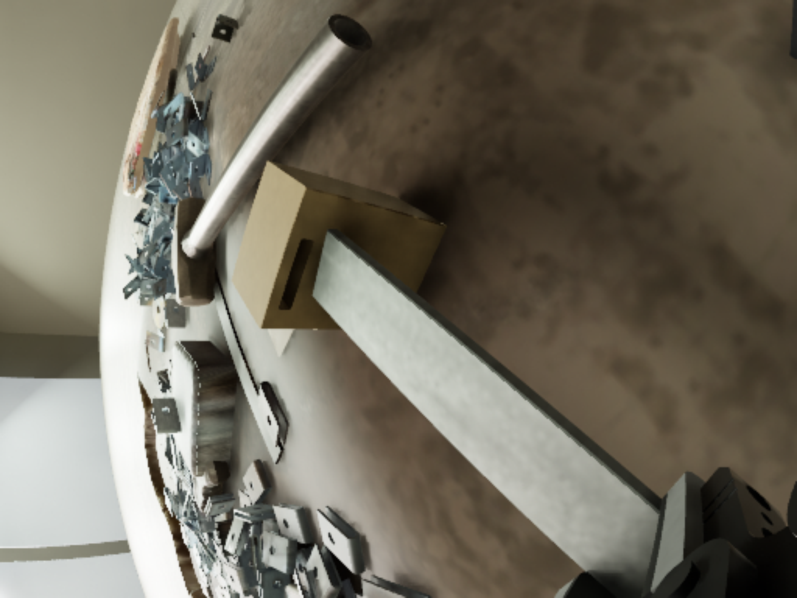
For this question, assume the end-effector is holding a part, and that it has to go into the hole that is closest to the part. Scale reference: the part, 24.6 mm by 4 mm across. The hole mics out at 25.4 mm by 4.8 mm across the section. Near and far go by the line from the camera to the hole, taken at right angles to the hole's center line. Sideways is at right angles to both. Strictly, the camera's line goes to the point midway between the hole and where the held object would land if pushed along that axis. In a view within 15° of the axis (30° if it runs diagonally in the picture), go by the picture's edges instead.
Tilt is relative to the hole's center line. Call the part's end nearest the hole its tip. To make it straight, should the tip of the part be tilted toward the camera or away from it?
The tip should be tilted 3.7° away from the camera.

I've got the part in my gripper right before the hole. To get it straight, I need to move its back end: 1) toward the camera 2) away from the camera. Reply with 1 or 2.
1

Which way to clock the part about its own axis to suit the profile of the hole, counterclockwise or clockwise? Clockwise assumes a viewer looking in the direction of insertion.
Clockwise

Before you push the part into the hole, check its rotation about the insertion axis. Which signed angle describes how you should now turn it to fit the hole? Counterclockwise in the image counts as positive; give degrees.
-9.5°

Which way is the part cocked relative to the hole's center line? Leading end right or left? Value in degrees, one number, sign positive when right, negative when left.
-0.1
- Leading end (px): [323, 262]
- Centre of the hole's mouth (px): [295, 275]
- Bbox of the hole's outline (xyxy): [278, 238, 314, 310]
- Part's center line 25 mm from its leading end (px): [367, 305]
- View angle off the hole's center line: 37.8°
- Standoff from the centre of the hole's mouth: 1 mm
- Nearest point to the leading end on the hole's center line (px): [297, 277]
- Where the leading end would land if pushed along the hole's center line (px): [322, 261]
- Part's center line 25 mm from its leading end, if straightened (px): [365, 302]
